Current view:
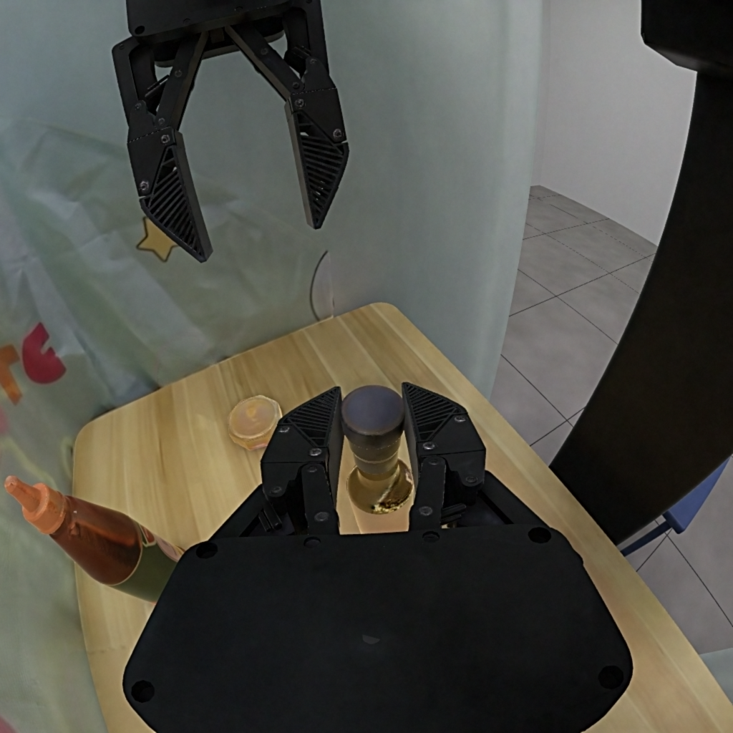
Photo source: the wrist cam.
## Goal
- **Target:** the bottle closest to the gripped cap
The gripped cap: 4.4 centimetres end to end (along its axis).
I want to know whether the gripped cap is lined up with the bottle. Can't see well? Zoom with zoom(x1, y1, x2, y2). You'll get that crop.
zoom(320, 390, 440, 510)
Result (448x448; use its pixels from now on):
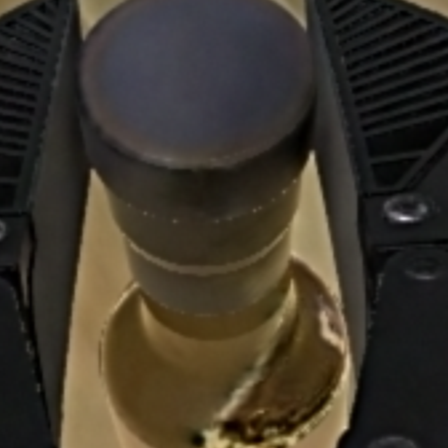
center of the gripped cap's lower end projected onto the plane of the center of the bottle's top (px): (209, 255)
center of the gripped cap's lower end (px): (208, 244)

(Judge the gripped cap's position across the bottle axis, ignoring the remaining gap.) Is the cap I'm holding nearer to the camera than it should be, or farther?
It's farther than it should be.

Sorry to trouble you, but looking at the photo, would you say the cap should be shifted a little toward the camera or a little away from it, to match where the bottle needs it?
toward

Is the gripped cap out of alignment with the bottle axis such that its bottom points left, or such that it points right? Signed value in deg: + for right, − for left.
-1

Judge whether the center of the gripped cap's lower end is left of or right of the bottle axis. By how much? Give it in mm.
left, 0.5 mm
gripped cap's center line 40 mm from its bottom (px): (194, 89)
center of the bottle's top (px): (214, 271)
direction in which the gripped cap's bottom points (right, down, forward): [0.07, 0.71, 0.70]
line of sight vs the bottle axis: 29°
